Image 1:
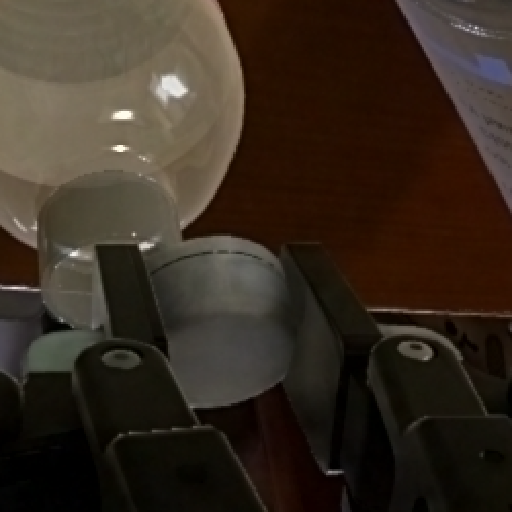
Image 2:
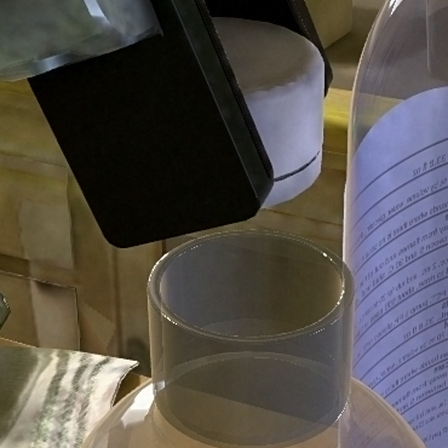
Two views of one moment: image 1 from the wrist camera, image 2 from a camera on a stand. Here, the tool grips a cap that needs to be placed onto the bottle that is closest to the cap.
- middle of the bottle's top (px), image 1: [115, 285]
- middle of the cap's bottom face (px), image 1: [204, 290]
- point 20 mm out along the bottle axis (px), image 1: [126, 377]
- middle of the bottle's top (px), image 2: [250, 281]
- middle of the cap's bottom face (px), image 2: [220, 163]
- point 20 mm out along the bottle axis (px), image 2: [250, 135]
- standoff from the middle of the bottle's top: 8 mm
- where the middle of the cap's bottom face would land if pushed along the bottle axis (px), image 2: [221, 219]
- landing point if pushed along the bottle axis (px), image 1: [197, 252]

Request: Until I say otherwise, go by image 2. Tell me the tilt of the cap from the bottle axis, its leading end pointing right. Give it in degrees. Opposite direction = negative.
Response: -0.5

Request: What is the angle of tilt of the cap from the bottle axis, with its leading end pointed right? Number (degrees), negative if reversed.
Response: -0.5

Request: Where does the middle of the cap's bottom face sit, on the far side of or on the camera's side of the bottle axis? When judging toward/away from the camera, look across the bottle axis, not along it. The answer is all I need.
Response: far side

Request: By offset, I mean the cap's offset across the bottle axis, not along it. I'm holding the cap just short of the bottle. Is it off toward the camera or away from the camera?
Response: It's off away from the camera.

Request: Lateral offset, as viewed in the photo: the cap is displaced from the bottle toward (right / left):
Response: Left

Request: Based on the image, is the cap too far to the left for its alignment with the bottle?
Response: Yes
